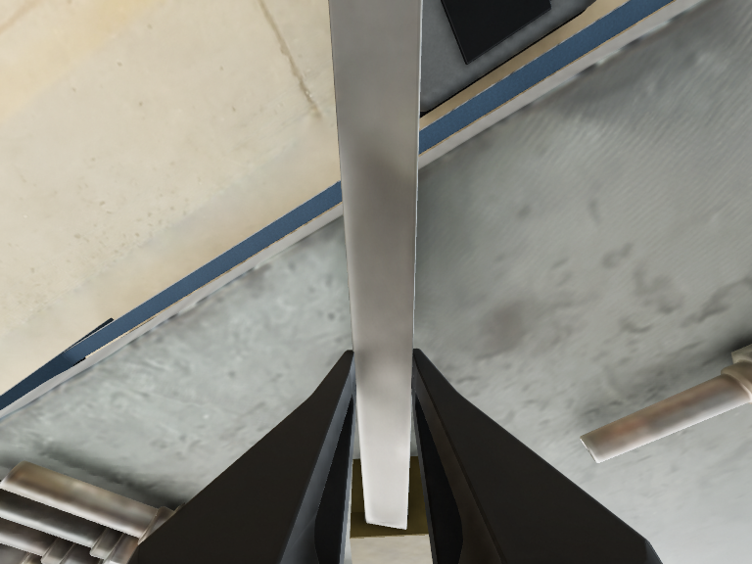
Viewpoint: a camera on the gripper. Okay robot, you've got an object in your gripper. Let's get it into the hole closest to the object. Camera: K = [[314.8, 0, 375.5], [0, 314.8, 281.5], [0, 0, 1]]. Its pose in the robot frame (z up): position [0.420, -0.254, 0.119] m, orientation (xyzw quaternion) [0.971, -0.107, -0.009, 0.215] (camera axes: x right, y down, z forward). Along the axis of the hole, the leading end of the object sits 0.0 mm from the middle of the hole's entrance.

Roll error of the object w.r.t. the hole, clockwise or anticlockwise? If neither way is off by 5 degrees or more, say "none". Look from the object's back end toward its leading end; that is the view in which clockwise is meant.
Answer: Clockwise
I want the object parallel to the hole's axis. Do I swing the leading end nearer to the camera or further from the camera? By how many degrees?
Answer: 0 degrees
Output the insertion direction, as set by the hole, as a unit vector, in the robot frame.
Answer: [-0.19, -0.98, 0.00]
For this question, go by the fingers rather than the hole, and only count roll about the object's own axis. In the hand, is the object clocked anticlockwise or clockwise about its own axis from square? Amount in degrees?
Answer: Clockwise, 9 degrees
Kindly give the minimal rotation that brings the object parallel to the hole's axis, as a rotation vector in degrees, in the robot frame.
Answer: [0, 0, 0]
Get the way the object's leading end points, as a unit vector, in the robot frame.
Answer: [-0.18, -0.98, 0.01]
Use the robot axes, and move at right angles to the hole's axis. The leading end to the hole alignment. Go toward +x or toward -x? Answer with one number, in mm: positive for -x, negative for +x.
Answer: 0.0
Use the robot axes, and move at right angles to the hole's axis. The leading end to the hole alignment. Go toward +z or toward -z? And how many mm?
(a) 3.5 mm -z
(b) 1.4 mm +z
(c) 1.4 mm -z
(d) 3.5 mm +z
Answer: a
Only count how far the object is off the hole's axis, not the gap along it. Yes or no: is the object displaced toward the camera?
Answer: Yes
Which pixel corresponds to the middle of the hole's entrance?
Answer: x=386, y=513
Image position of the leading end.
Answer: x=386, y=520
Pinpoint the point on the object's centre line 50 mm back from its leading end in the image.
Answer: x=384, y=447
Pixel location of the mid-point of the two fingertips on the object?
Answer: x=383, y=362
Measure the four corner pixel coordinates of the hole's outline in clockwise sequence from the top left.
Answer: x=364, y=506, x=407, y=504, x=408, y=519, x=364, y=521
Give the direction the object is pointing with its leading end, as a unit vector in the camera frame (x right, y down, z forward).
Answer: [0.03, 0.91, 0.41]
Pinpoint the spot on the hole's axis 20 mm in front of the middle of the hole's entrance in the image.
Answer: x=385, y=486
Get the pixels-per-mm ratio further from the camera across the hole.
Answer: 2.3
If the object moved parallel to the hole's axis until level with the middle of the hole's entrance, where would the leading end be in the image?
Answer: x=386, y=521
